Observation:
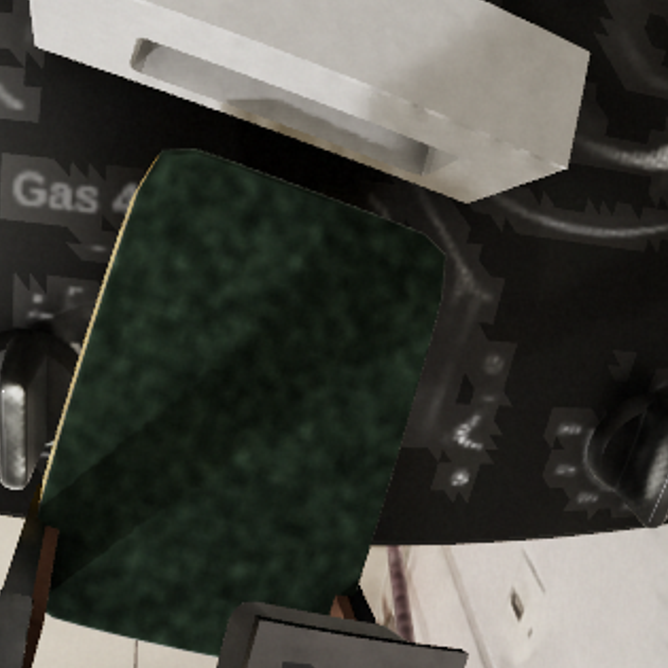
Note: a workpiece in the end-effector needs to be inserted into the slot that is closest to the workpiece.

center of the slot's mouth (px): (291, 110)
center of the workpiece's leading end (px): (303, 195)
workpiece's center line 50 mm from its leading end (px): (241, 398)
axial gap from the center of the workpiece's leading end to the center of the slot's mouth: 15 mm
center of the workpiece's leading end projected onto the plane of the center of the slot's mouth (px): (320, 138)
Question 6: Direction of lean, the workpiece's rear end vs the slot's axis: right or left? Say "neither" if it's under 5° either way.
neither
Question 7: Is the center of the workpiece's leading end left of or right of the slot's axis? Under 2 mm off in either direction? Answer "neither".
right
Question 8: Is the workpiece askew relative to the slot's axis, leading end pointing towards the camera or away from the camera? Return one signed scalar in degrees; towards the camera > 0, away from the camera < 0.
1
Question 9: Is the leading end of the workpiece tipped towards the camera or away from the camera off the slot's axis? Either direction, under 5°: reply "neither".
neither
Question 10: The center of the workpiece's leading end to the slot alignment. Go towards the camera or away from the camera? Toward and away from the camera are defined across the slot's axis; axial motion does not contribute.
towards
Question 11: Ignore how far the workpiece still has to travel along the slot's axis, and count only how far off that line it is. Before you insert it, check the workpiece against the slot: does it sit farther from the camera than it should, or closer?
Farther
